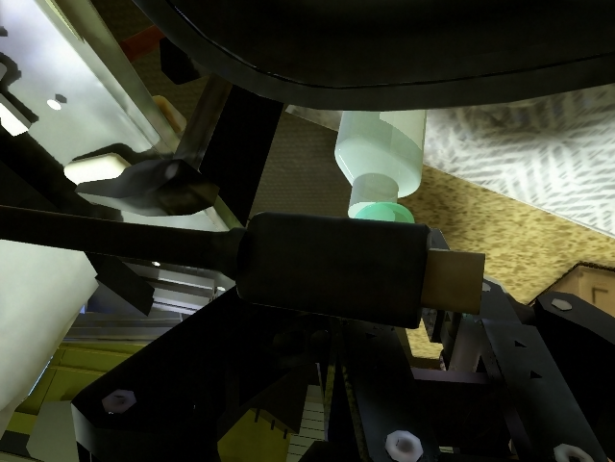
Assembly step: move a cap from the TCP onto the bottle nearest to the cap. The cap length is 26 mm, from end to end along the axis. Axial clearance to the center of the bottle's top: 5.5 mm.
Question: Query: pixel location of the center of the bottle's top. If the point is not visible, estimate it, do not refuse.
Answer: (371, 215)
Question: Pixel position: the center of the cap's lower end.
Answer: (382, 225)
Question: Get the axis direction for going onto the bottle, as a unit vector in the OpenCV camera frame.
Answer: [0.19, -0.85, 0.50]
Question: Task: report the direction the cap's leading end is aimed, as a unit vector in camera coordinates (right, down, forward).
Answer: [0.03, -0.69, 0.73]
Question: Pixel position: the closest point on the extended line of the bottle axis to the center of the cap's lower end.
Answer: (369, 228)
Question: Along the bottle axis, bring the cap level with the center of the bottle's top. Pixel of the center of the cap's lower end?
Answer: (384, 212)
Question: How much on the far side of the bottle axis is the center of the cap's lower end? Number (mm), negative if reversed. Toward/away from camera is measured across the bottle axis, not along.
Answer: -3.1
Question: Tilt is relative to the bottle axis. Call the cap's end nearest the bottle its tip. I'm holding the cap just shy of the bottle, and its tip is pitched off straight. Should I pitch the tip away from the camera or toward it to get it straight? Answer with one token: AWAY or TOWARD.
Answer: TOWARD
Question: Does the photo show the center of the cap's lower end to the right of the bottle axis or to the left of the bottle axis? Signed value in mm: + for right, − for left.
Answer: 4.6
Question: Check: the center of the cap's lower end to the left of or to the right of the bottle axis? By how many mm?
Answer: right, 4.6 mm
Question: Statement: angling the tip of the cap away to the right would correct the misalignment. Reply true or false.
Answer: true
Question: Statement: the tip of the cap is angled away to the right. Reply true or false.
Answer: false
